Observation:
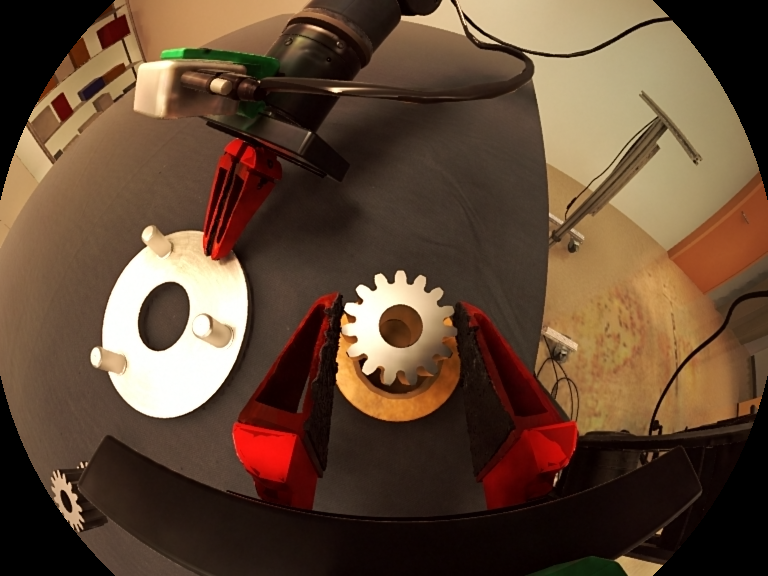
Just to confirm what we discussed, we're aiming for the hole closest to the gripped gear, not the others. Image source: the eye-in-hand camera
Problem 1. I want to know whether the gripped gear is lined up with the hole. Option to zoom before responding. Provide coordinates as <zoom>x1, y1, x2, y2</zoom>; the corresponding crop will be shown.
<zoom>290, 260, 470, 440</zoom>
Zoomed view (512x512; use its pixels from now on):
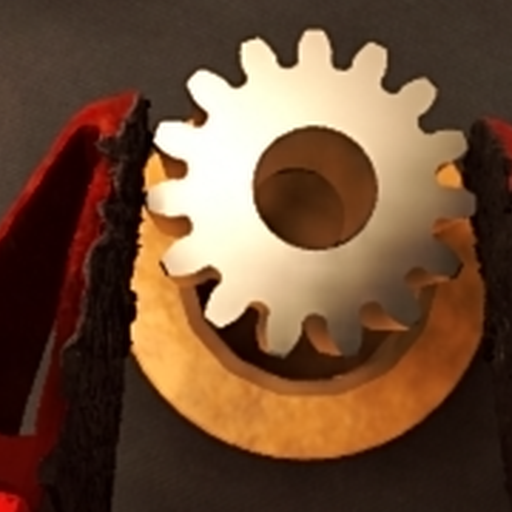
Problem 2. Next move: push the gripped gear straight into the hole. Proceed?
No. Tilt the gripped gear's tail end 2.7° right and 5.7° toward the top of the picture, pivoting on its bottom. Move the gripped gear 6.0 mm right and 3.0 mm toward the bottom of the picture. Then push it straight in.
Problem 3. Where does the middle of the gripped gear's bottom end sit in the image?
[296, 216]
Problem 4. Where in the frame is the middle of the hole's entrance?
[309, 264]
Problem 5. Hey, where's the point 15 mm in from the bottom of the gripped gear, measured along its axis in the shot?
[306, 200]
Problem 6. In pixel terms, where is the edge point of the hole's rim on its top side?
[308, 152]
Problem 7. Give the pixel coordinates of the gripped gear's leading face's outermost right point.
[429, 216]
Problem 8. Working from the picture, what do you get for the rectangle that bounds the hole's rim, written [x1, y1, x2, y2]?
[191, 153, 422, 380]
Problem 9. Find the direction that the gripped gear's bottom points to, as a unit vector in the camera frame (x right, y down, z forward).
[-0.06, 0.31, 0.95]
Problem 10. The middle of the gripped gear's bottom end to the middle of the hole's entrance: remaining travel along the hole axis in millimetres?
Unclear when looking along the axis: roughly 17 to 32 mm. A look from the side would help.
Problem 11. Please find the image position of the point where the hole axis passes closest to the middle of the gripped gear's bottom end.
[334, 235]
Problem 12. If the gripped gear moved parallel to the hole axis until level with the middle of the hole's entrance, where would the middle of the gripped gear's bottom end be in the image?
[277, 248]
